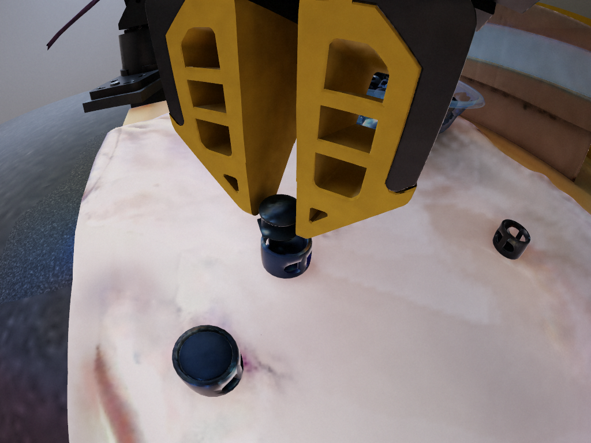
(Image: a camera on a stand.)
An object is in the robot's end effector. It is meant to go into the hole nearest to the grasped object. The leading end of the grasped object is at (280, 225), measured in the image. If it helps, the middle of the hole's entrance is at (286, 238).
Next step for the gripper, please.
Swing the object's top 4 deg away from the viewer, pivoting on its lower end. Move the object 2 mm to the right and 3 mm toward the viewer. Then slide it straight in.

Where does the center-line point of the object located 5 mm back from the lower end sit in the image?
(280, 213)

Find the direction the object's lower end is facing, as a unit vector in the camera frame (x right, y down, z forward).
[-0.07, 0.72, 0.69]

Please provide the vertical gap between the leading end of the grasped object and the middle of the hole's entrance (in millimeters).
3

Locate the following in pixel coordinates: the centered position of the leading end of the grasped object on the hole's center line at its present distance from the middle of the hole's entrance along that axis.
(286, 231)

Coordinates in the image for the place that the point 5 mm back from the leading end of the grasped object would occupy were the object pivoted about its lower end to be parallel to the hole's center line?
(280, 213)

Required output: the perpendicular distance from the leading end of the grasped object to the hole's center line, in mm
3
